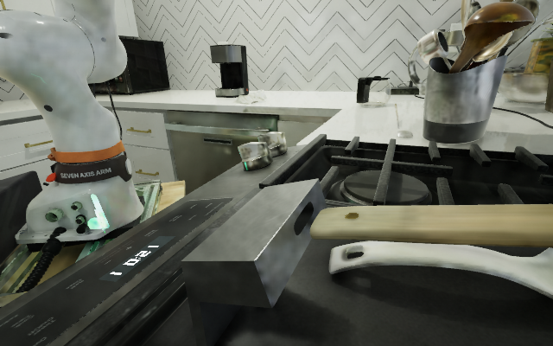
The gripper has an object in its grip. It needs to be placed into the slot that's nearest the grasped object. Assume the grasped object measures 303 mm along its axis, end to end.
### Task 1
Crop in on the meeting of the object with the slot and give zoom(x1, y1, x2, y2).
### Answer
zoom(210, 36, 520, 346)
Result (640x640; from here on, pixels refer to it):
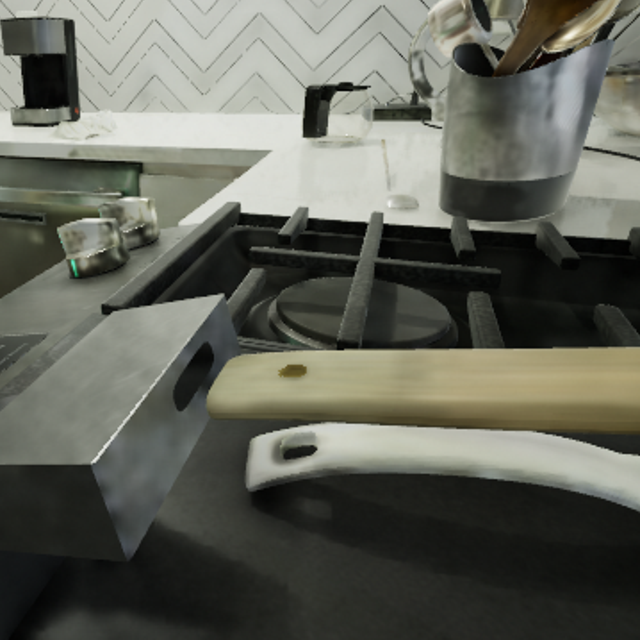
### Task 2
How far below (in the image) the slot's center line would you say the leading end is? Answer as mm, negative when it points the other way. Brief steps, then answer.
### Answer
Leading end at (220, 385), slot at (194, 373)
Gap along the axis ≈ 7.0 mm
Pushed straight in, it lands at (194, 387)
Its miss has a component of 13.3 px down in the image
Scale that way ≈ 4.1 px/mm
Offset = 13.3 / 4.1 = 3.2 mm
So: 3.2
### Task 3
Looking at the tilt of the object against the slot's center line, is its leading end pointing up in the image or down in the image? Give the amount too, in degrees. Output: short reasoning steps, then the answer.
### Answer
Leading end at (220, 385)
50 mm back along its center line: (456, 383)
If it were straight, that would be at (454, 366)
The difference has a component of 16.5 px down in the image
At about 5.18 px/mm, that's 16.5 / 5.18 = 3.2 mm
Its back end leans asin(3.2 / 50) = 4° that way, so its leading end points up in the image
So: Up, 4°
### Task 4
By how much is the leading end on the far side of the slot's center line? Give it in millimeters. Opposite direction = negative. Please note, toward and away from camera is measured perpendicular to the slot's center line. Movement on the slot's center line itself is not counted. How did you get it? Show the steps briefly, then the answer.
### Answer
Leading end at (220, 385), slot at (194, 373)
Gap along the axis ≈ 7.0 mm
Pushed straight in, it lands at (194, 387)
Its miss has a component of 2.0 px towards the camera
Scale that way ≈ 1.71 px/mm
Offset = 2.0 / 1.71 = 1.2 mm
So: -1.2
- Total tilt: 4°
